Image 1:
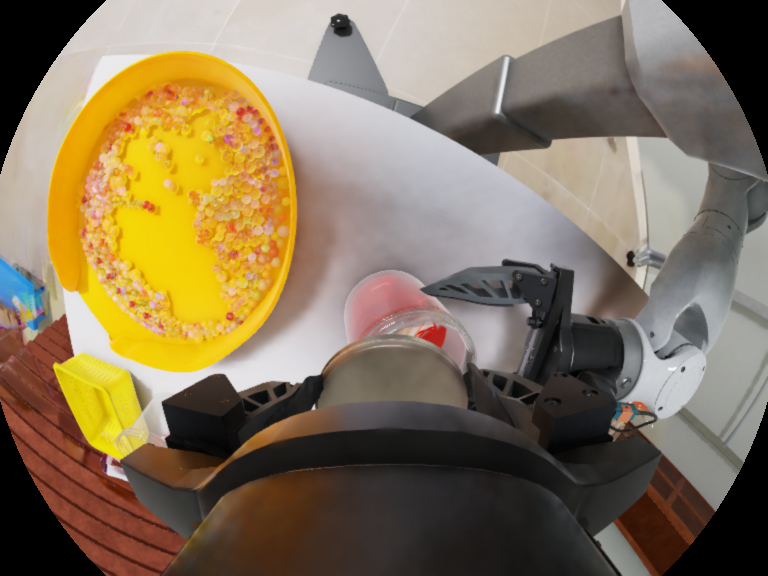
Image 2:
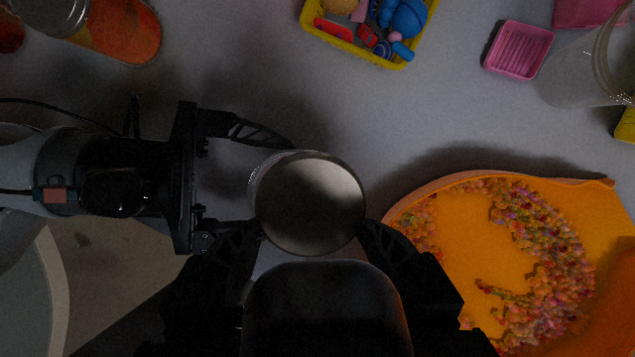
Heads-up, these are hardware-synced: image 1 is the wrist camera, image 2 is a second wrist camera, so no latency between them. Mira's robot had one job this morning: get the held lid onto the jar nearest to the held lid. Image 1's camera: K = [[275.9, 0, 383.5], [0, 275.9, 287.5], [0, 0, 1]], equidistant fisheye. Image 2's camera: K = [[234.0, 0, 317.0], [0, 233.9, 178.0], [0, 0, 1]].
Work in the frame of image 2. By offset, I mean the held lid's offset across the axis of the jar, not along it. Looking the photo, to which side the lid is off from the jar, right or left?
Right

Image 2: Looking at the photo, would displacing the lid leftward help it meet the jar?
Yes

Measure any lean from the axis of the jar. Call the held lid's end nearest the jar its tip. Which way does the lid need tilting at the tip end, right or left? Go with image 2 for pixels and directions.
Right

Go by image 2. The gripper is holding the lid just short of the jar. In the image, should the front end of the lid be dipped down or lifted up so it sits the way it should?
down

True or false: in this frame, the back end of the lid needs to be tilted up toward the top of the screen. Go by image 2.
True
